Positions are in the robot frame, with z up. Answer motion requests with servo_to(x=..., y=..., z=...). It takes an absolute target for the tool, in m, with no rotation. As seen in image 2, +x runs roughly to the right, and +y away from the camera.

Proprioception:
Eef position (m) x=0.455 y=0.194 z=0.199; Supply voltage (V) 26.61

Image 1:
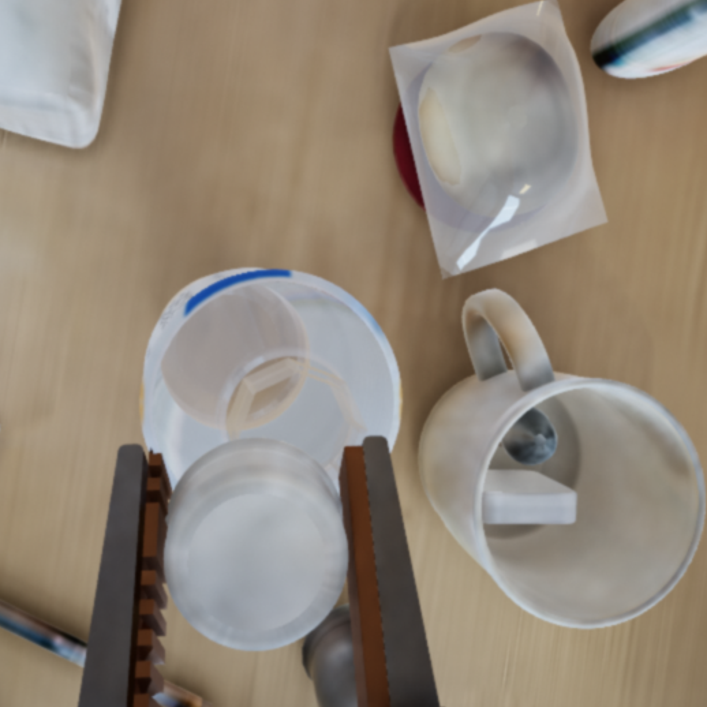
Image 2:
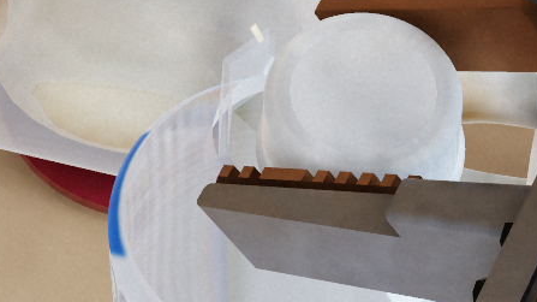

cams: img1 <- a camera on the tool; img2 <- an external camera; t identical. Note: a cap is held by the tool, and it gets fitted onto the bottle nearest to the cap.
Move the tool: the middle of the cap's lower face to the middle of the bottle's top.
servo_to(x=0.445, y=0.208, z=0.195)

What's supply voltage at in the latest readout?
26.61 V
